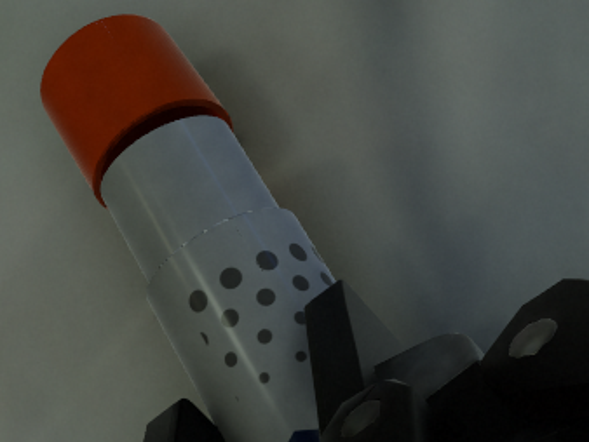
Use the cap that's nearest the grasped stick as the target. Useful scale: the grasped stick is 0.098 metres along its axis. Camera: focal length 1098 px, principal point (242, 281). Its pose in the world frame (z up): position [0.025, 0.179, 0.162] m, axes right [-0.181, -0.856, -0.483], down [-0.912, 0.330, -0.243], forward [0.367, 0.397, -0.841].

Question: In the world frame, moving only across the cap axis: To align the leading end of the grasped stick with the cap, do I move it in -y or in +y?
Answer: +y
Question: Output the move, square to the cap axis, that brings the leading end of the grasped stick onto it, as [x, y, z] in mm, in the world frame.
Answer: [-0.9, 2.3, -9.2]
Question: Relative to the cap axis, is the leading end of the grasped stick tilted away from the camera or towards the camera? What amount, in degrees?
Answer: 8.9° towards
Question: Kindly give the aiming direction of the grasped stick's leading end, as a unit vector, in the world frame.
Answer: [0.95, 0.27, 0.14]
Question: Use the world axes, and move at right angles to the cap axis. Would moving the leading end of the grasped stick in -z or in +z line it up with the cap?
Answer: -z
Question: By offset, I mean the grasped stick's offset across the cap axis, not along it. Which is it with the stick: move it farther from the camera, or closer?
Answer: Move it farther from the camera, 10 mm.
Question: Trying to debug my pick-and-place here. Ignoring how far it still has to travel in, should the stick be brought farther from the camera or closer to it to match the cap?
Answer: Farther
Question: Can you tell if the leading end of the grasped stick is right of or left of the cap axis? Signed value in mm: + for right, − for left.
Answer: 0
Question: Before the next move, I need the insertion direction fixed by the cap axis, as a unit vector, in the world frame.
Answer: [0.93, 0.36, 0.00]
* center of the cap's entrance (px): (165, 160)
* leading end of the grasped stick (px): (166, 163)
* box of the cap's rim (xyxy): [99, 105, 228, 211]
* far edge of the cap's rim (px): (187, 194)
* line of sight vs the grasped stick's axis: 62.7°
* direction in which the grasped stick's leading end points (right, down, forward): [-0.47, -0.81, 0.34]
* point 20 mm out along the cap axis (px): (220, 243)
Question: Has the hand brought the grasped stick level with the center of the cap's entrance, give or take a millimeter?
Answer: no
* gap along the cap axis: 8 mm
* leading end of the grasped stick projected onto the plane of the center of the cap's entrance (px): (145, 132)
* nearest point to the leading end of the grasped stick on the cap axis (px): (185, 191)
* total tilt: 9.4°
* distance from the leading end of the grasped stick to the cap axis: 10 mm
